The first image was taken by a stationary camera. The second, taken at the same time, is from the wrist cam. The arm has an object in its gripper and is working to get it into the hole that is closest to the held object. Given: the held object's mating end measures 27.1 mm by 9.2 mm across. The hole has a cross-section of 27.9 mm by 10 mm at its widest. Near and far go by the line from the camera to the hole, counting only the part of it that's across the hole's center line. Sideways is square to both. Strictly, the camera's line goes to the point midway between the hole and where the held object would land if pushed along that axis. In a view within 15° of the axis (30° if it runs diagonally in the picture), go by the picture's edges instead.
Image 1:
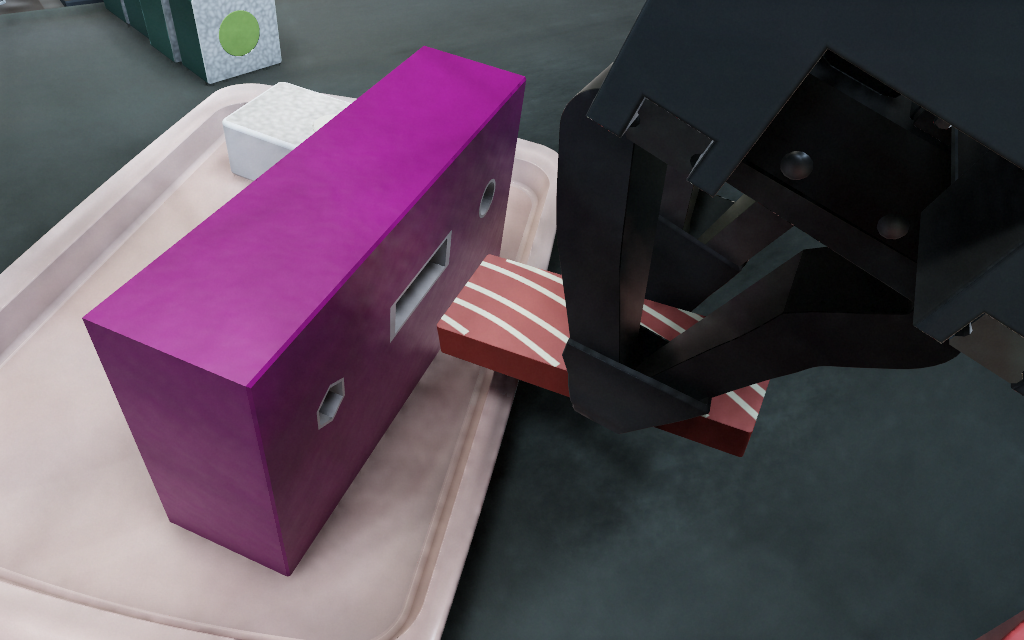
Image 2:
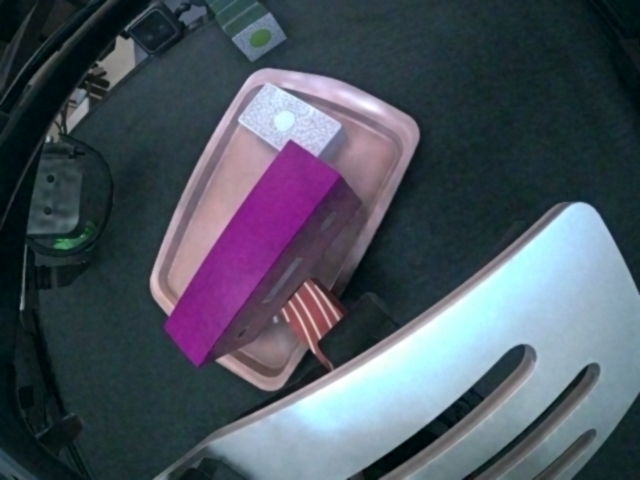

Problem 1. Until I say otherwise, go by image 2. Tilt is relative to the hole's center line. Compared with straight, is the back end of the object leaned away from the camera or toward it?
Toward the camera
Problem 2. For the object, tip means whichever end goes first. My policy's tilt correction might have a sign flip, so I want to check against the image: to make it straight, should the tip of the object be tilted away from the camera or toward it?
The tip should be tilted toward the camera.
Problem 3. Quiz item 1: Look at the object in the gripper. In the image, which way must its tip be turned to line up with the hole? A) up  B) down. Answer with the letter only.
B
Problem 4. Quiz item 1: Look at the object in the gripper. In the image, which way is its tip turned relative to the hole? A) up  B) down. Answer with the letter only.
A
